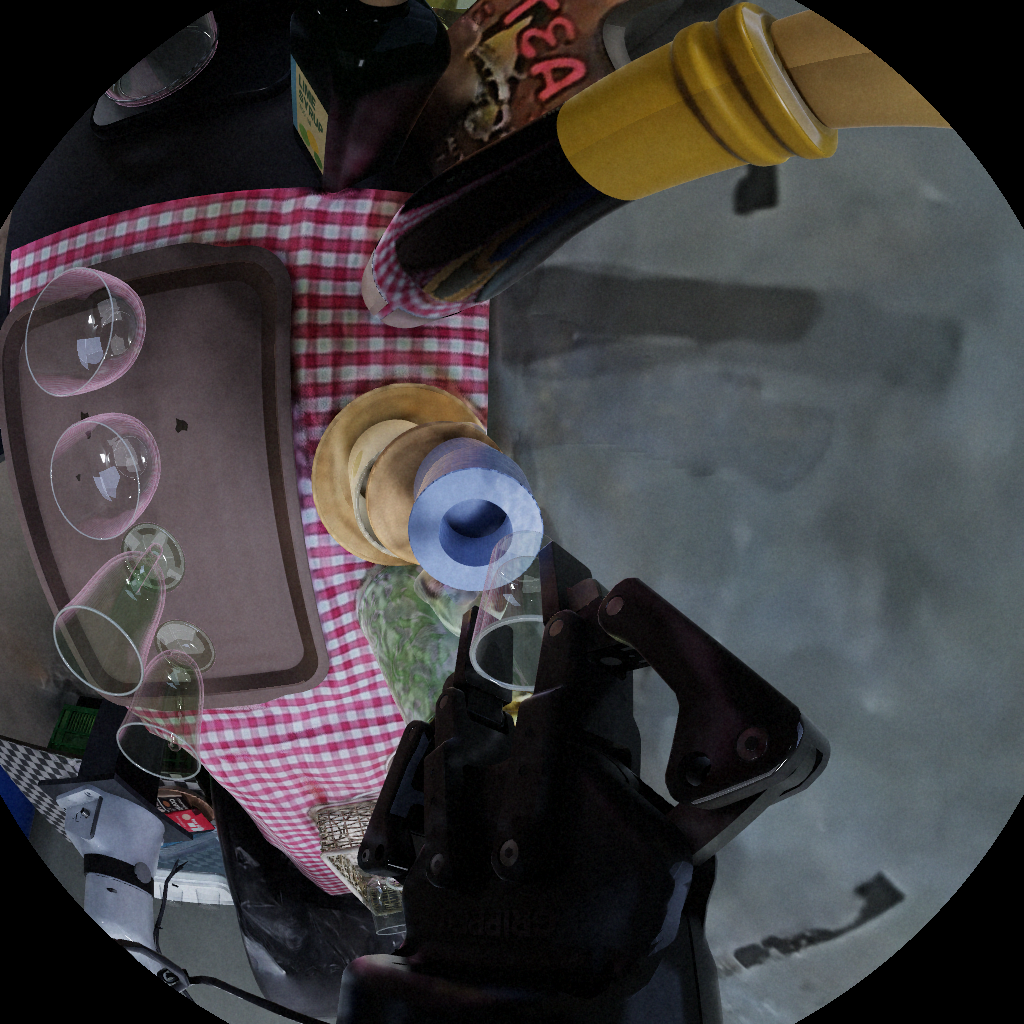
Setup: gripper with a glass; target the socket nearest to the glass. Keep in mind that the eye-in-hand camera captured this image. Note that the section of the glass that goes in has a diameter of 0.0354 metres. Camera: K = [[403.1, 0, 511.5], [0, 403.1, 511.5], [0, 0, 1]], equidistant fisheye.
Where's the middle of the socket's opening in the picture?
(475, 534)

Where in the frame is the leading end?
(526, 557)

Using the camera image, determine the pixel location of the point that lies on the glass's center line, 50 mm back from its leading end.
(527, 644)

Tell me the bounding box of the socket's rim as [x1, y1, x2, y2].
[438, 498, 512, 566]

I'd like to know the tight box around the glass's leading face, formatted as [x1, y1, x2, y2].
[491, 528, 560, 583]

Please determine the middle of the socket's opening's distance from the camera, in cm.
19.5 cm

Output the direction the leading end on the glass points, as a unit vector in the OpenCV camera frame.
[0.01, -0.50, 0.87]

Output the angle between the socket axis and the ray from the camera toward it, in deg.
25°

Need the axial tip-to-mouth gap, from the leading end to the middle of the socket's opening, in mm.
24.1 mm

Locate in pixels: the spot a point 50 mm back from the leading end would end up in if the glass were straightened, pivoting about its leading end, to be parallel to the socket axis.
(544, 629)

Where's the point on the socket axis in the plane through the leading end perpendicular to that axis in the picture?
(476, 557)

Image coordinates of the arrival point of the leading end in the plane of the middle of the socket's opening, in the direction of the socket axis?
(520, 534)

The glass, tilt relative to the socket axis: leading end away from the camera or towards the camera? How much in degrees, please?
towards, 7°

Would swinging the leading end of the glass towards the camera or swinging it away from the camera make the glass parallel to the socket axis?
away

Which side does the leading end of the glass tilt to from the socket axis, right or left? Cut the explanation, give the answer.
right

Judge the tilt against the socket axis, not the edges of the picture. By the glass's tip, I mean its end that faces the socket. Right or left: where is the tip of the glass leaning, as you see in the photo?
right

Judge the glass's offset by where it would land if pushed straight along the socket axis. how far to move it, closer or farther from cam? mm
closer, 3.3 mm

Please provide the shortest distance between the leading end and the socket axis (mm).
21.6 mm
